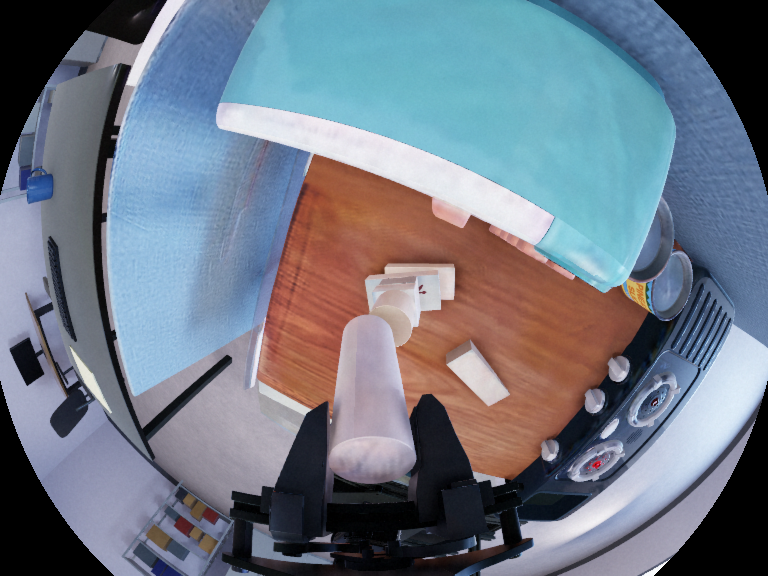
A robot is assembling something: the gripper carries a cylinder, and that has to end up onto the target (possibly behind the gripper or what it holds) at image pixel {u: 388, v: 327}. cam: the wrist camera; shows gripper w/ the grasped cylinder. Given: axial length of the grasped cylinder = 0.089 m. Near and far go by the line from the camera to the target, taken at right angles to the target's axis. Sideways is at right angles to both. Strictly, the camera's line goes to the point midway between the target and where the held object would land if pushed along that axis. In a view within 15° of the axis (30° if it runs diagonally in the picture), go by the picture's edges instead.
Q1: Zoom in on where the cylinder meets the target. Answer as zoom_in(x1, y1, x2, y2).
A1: zoom_in(220, 260, 500, 540)
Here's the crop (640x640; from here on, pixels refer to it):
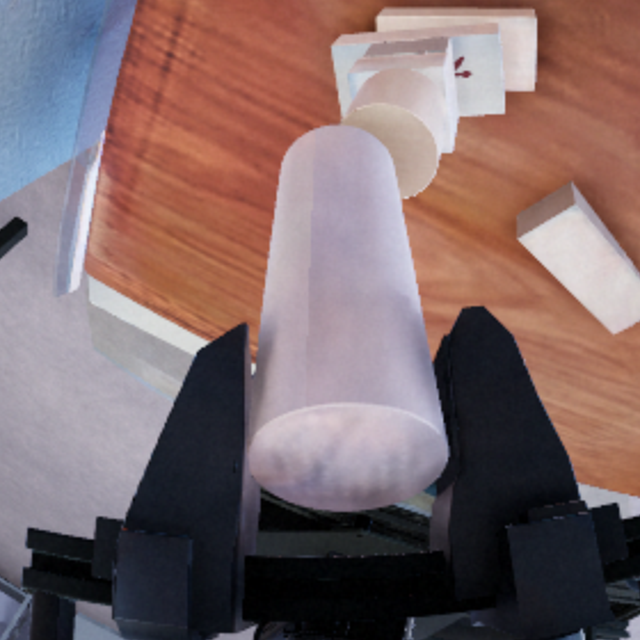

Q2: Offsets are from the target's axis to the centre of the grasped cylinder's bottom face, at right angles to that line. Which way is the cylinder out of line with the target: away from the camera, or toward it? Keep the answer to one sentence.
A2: It is out of line away from the camera.

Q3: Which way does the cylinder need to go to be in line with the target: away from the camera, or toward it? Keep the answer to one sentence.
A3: It needs to go toward the camera.

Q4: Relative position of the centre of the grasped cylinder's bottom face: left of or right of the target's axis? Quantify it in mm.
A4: 9.1 mm left

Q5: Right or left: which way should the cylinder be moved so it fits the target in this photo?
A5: right

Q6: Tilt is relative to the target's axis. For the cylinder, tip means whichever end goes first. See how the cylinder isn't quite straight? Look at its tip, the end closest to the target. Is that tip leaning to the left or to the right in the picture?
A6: Left

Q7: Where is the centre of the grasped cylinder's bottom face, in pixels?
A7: (337, 175)

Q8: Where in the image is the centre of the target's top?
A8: (384, 154)

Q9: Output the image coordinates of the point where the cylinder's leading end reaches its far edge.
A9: (319, 220)

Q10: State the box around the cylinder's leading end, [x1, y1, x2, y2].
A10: [281, 124, 394, 222]

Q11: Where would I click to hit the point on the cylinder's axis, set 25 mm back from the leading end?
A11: (339, 229)

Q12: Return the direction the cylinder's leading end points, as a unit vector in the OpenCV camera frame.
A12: [-0.07, -0.33, 0.94]

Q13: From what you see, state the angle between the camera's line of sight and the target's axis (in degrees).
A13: 29

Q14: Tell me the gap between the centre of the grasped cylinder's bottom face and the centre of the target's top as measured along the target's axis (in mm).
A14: 9.0

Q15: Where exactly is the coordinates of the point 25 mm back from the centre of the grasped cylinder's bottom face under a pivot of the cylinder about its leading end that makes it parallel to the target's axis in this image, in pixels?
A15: (311, 227)

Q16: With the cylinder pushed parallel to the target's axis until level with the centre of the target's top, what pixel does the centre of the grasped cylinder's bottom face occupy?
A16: (345, 159)

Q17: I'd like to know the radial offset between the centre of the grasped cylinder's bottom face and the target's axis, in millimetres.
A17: 11.1
